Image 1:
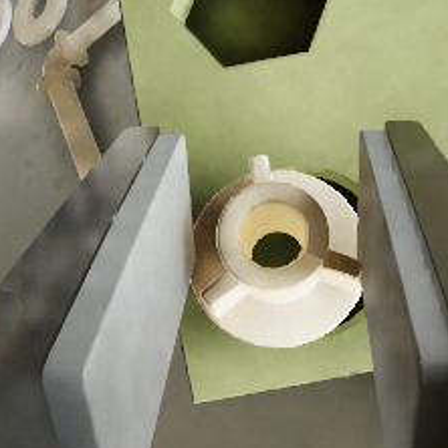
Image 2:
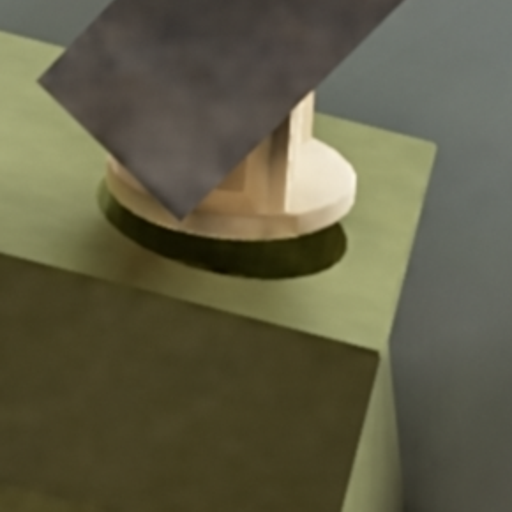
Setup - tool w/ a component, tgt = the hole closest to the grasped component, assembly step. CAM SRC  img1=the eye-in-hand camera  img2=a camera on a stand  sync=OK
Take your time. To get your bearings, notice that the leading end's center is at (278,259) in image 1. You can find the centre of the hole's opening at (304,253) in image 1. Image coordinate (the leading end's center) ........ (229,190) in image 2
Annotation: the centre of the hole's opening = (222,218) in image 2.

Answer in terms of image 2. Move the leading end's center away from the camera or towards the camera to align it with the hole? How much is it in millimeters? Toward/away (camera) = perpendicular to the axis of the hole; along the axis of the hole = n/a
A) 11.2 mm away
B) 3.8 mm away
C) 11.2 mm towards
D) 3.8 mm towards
B

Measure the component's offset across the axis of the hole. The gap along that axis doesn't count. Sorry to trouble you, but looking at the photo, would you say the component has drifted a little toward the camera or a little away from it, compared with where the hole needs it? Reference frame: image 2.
toward

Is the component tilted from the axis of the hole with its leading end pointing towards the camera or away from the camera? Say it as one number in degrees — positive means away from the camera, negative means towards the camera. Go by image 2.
-1

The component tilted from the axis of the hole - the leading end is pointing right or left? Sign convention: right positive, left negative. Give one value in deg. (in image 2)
7

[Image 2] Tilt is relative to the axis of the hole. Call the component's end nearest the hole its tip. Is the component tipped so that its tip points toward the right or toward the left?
Its tip points toward the right.
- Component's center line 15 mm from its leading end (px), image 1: (273,240)
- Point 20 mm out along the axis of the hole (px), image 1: (307,249)
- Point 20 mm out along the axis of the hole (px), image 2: (266,32)
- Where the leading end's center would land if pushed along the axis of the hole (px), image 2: (218,234)
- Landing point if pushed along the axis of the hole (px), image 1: (278,259)

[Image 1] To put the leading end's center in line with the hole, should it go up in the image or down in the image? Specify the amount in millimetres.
Up, 0.9 mm

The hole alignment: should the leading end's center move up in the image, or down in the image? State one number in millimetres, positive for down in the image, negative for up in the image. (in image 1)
-0.9
